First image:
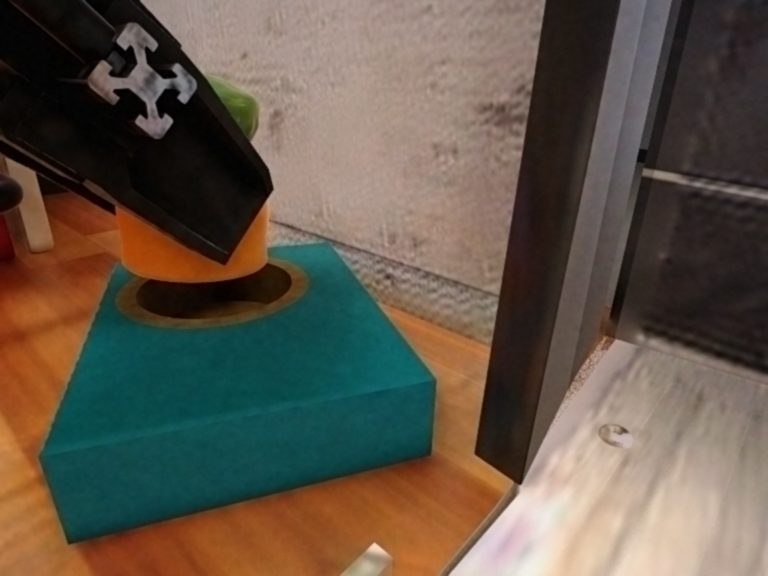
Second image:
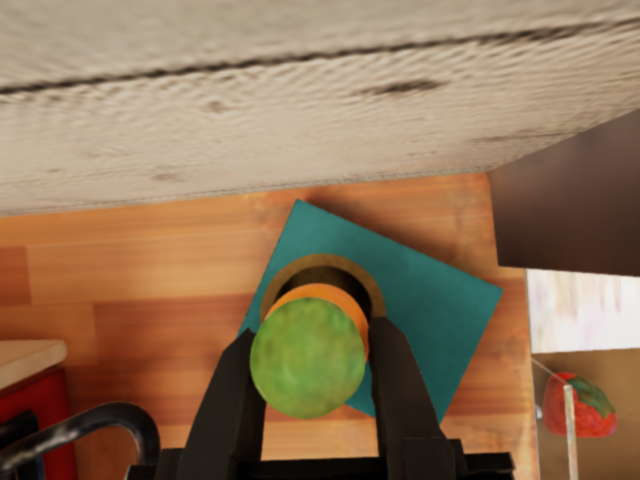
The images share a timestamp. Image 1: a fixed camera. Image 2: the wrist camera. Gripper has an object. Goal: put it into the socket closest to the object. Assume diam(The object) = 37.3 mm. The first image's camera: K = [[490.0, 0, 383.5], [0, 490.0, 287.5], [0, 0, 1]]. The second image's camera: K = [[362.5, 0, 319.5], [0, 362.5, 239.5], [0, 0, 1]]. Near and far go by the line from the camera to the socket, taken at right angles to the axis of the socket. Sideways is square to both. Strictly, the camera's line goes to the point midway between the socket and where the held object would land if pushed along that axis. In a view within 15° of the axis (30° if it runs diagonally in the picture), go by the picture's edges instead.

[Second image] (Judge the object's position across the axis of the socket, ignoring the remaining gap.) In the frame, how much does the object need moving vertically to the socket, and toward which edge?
3.9 mm, toward the top edge
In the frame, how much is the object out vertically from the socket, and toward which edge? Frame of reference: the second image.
3.9 mm, toward the bottom edge
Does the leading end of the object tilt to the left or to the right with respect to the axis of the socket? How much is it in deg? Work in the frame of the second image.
Right, 0.1°
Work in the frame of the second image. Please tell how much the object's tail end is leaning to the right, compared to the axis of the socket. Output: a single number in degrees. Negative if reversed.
-0.1
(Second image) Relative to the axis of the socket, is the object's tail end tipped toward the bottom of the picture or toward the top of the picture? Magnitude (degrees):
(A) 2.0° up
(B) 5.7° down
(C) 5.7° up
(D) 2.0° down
C
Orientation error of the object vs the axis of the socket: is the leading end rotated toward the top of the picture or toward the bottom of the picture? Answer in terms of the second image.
Down
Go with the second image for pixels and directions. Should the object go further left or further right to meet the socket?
right
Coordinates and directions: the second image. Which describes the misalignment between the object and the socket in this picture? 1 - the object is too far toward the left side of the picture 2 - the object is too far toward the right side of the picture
1
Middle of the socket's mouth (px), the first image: [217, 285]
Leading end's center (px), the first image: [198, 260]
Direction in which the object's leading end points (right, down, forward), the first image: [-0.09, 0.94, 0.34]
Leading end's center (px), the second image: [318, 331]
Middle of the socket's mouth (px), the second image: [322, 316]
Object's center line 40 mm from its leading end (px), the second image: [308, 356]
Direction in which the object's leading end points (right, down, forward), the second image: [0.07, 0.08, 0.99]
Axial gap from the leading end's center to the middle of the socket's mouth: 8.0 mm
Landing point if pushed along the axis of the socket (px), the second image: [320, 325]
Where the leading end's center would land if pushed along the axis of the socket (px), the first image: [202, 287]
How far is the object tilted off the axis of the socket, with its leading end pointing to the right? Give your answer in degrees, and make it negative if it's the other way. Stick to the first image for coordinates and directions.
-5.2
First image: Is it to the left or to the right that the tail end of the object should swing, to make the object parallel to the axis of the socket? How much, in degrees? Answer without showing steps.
Left, 5.2°
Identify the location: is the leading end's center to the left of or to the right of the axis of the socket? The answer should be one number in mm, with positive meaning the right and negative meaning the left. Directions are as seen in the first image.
-4.0
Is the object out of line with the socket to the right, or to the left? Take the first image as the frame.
left
